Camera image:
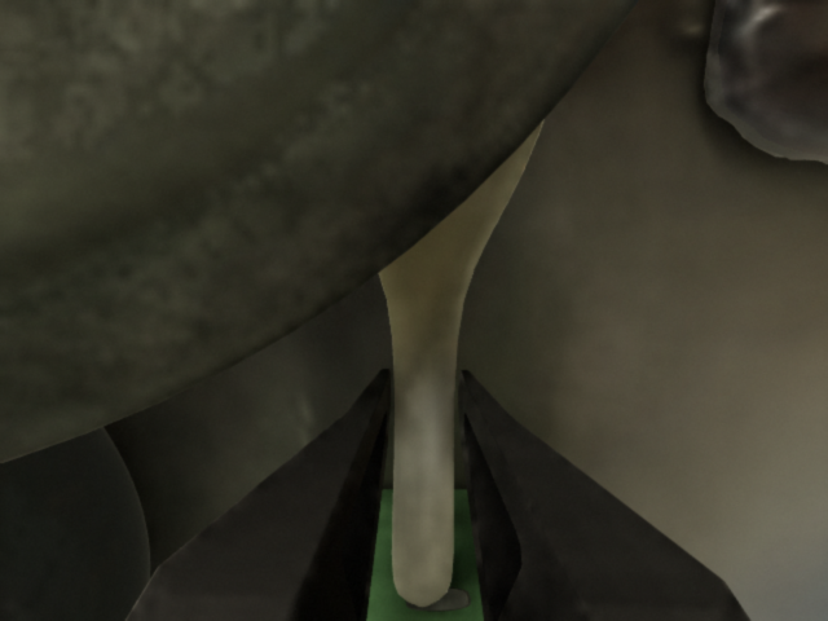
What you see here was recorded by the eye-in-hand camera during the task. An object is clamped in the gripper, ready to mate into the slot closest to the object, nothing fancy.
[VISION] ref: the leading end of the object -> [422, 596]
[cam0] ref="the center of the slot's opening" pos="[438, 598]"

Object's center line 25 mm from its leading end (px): [422, 552]
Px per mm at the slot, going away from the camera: 2.5
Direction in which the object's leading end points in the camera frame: [0.00, 0.97, 0.24]
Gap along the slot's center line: 1.2 mm
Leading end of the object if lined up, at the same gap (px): [438, 596]
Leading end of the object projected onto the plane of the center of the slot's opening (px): [422, 598]

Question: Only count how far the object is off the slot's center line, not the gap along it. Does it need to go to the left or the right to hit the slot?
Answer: right

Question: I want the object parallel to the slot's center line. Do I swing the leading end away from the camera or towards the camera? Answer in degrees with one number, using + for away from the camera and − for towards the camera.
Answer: -6

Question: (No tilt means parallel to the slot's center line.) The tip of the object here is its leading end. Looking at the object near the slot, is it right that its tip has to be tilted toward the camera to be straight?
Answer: Yes
